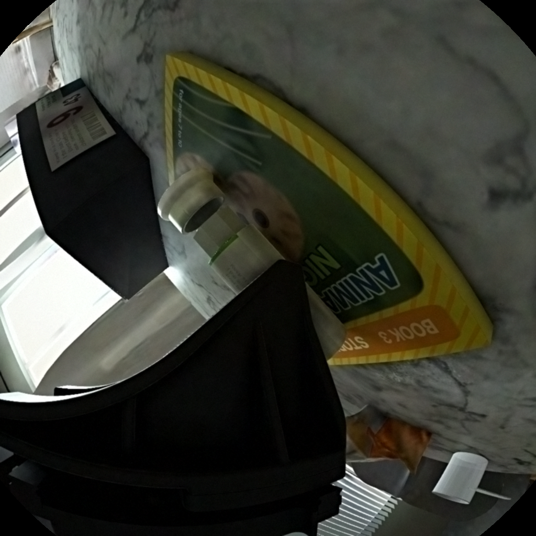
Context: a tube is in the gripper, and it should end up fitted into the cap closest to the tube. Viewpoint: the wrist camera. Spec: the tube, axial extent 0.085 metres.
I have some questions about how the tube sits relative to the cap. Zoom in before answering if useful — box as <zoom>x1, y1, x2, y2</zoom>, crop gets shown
<zoom>160, 180, 280, 300</zoom>
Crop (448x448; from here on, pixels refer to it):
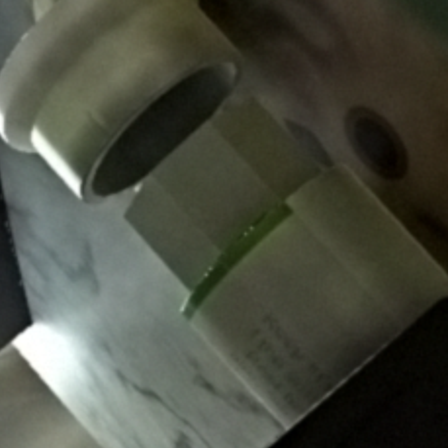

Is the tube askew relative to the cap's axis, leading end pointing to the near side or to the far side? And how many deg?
far side, 1°

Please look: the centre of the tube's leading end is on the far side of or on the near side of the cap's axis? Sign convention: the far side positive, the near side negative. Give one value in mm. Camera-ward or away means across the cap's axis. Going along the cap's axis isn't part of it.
-1.7
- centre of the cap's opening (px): [164, 130]
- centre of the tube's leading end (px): [193, 162]
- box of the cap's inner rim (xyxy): [91, 62, 235, 195]
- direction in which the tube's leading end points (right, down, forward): [-0.67, -0.74, -0.05]
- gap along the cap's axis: 6.4 mm
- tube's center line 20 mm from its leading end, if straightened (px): [296, 273]
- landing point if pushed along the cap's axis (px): [162, 127]
